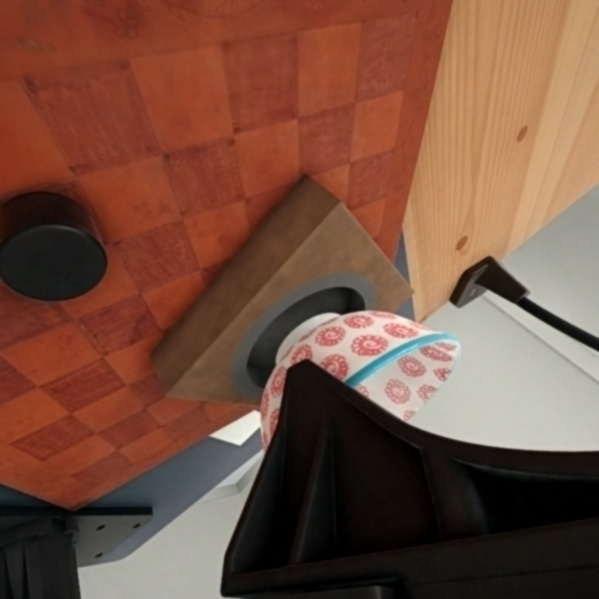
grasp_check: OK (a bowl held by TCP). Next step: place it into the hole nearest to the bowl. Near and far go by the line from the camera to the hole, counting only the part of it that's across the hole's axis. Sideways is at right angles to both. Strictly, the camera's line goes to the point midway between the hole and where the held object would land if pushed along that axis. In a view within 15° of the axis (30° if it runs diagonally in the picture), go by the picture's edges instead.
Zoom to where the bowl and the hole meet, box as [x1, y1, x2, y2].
[180, 260, 390, 470]
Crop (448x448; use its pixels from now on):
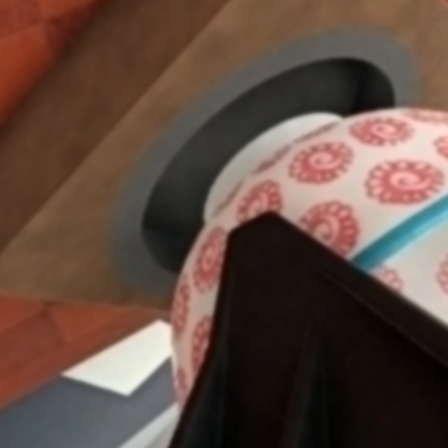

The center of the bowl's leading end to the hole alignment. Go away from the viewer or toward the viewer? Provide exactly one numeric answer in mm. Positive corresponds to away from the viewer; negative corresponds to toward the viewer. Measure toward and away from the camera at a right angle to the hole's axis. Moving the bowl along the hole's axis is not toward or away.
-1

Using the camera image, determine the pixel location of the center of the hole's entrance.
[277, 175]

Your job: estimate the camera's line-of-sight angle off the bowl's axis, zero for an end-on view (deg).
61°

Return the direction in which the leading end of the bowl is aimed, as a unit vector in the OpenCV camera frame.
[-0.51, -0.63, 0.59]

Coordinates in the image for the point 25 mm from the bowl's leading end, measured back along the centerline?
[329, 242]

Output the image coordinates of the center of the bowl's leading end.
[279, 177]

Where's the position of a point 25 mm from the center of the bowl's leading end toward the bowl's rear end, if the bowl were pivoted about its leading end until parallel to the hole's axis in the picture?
[329, 242]

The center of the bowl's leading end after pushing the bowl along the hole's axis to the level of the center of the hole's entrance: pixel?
[279, 176]

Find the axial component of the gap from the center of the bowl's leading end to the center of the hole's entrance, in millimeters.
0 mm
